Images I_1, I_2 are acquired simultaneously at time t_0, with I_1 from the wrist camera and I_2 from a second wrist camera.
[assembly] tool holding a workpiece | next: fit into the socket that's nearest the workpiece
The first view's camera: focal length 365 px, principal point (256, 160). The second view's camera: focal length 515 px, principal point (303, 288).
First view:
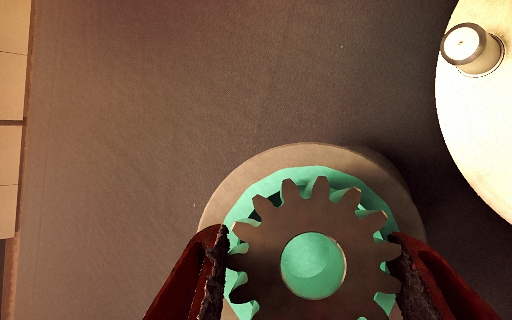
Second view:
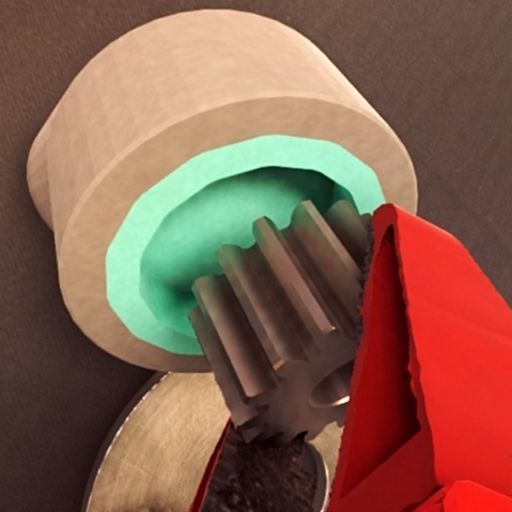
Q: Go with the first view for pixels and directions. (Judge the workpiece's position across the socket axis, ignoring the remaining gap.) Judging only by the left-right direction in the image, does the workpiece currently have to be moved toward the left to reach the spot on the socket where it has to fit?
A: No

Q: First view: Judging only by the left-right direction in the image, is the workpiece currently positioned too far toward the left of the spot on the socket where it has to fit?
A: Yes

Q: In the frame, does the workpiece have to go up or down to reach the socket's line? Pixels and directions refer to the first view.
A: It has to go down in the frame.

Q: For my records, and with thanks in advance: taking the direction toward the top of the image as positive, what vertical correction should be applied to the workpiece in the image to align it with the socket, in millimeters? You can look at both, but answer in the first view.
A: -3.8 mm

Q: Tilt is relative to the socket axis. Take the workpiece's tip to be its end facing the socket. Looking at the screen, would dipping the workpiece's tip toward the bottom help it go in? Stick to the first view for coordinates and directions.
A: No

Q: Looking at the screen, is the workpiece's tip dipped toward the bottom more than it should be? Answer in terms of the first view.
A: Yes

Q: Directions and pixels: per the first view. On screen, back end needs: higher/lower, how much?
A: Lower, 6°
